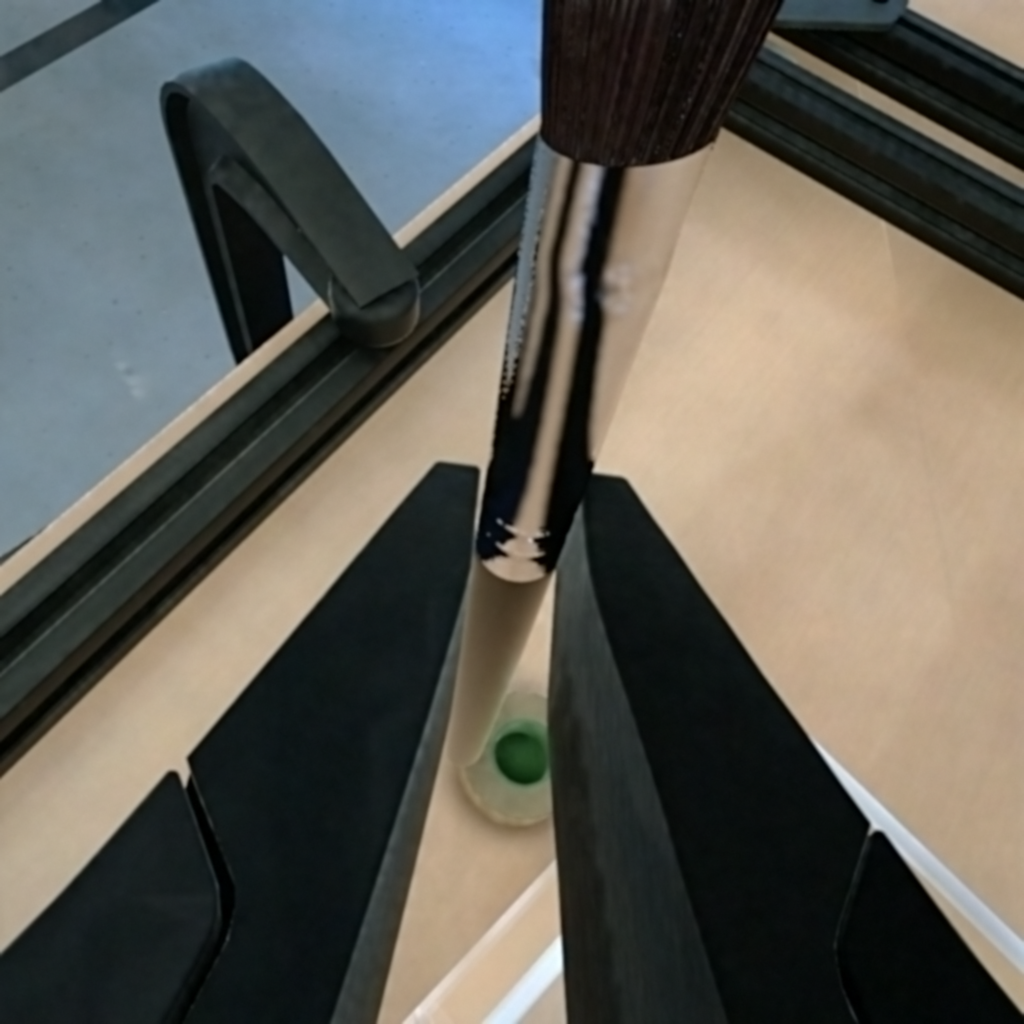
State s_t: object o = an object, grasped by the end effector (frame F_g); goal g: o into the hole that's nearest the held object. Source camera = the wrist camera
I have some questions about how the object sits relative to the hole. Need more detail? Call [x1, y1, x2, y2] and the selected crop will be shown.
[270, 570, 610, 910]
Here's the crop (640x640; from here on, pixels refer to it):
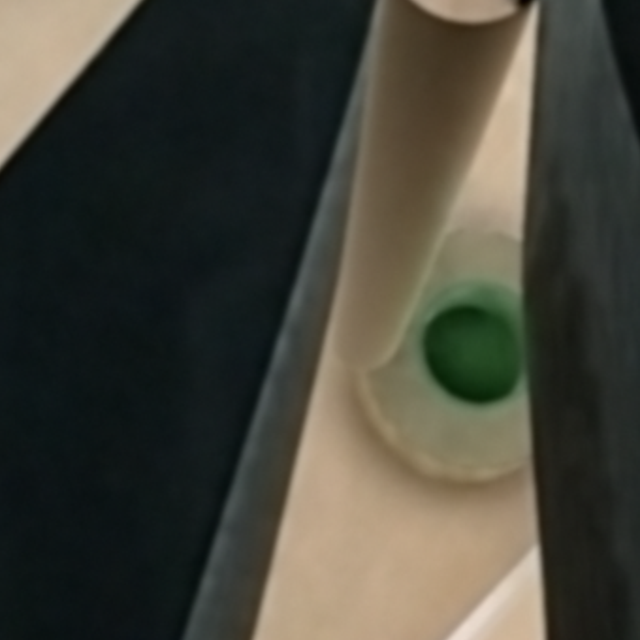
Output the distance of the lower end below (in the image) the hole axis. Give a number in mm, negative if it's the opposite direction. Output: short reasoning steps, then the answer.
Lower end at (362, 337), hole at (479, 344)
Gap along the axis ≈ 18.0 mm
Pushed straight in, it lands at (350, 368)
Its miss has a component of 27.4 px down in the image
Scale that way ≈ 9.73 px/mm
Offset = 27.4 / 9.73 = 2.8 mm
So: 2.8
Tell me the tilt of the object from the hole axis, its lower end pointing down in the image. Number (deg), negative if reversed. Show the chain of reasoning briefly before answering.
Lower end at (362, 337)
50 mm back along its center line: (407, 176)
If it were straight, that would be at (413, 198)
The difference has a component of 22.0 px up in the image
At about 14.94 px/mm, that's 22.0 / 14.94 = 1.5 mm
Its upper end leans asin(1.5 / 50) = 2° that way, so its lower end points down in the image
So: 2
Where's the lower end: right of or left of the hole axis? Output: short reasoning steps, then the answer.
Lower end at (362, 337), hole at (479, 344)
Gap along the axis ≈ 18.0 mm
Pushed straight in, it lands at (350, 368)
Its miss has a component of 128.2 px left
Scale that way ≈ 9.4 px/mm
Offset = 128.2 / 9.4 = 13.6 mm
So: left
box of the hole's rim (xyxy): [422, 286, 535, 403]
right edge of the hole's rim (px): (536, 345)
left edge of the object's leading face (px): (327, 337)
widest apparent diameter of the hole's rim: 119 px
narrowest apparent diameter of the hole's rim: 113 px
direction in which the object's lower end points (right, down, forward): [-0.11, 0.47, 0.88]
